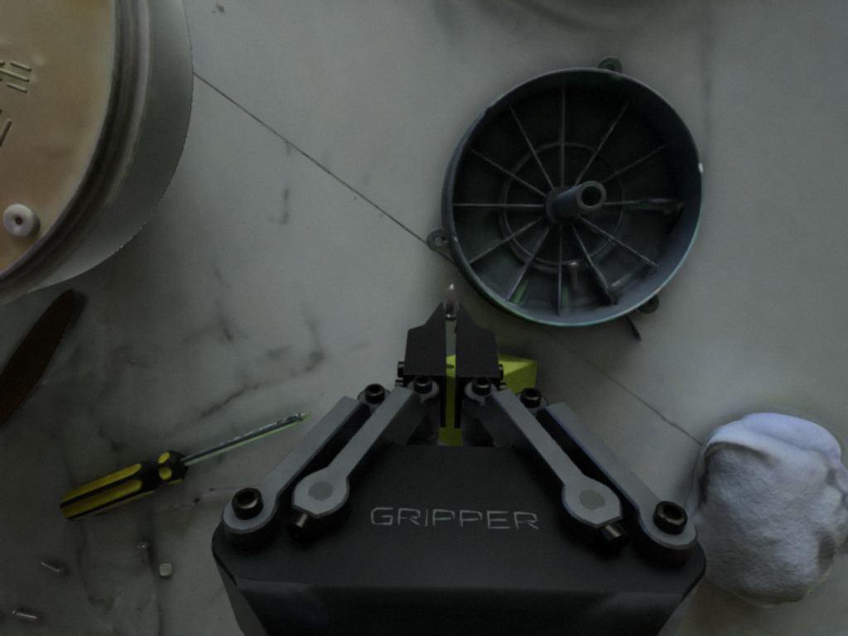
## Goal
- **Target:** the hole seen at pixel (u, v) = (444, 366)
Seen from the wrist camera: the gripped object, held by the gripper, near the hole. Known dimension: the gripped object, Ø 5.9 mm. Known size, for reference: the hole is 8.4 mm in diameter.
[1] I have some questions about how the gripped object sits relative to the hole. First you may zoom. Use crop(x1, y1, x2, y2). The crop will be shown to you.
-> crop(380, 240, 540, 400)
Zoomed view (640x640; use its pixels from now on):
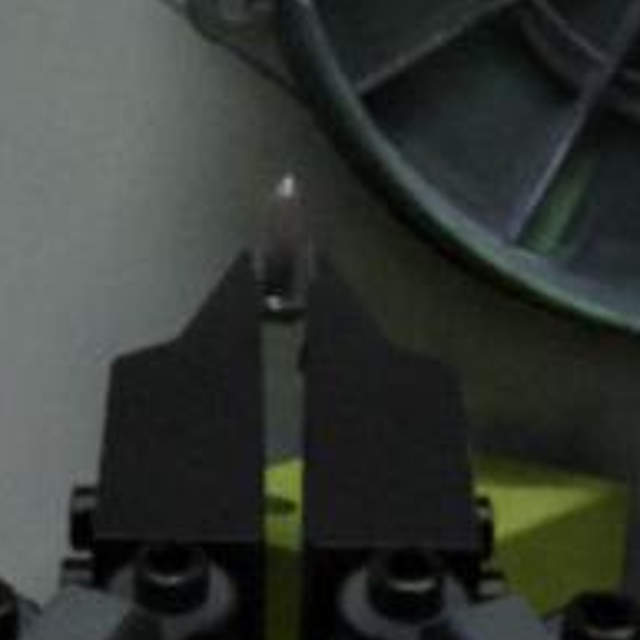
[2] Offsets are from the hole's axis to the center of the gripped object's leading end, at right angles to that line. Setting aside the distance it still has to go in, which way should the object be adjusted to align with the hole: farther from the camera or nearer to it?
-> Farther
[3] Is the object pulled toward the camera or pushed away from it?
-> pulled
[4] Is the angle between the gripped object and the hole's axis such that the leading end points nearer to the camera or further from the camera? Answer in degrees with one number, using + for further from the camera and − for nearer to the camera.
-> -2
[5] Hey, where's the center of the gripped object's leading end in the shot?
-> (273, 323)
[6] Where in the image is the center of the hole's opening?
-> (258, 504)
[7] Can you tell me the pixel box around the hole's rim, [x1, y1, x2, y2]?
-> [219, 493, 297, 514]
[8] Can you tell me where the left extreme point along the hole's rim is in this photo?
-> (218, 500)
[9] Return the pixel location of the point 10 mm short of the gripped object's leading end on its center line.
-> (284, 224)
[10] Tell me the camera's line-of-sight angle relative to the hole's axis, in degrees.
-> 75
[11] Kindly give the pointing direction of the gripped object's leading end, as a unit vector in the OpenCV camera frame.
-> [-0.10, 0.99, 0.14]
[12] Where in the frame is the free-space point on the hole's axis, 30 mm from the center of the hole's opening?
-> (279, 225)
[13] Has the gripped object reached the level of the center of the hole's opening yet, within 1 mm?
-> No
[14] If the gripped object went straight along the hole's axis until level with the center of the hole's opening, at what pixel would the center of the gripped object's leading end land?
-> (257, 524)
